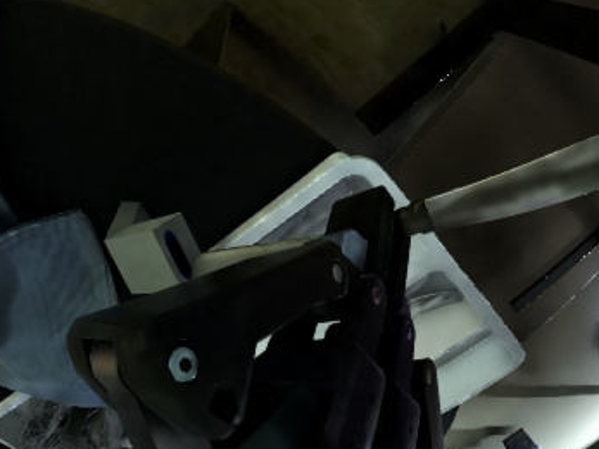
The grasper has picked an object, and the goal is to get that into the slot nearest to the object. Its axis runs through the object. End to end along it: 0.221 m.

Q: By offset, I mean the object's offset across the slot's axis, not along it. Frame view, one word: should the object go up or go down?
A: up
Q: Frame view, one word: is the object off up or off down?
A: down
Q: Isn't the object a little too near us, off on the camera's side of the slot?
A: No
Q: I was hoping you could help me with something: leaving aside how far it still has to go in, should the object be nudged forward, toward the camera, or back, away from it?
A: forward
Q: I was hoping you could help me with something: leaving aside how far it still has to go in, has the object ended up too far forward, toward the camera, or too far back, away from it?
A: back
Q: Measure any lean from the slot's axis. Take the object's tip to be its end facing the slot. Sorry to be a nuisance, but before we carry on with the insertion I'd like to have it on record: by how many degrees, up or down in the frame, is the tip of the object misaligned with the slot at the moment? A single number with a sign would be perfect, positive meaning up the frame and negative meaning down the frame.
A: -4°
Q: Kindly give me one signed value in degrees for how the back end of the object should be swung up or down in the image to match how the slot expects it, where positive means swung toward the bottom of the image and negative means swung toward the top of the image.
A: +4°
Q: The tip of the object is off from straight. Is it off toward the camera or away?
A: toward
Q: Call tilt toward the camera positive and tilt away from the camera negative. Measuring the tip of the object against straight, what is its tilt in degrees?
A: +2°
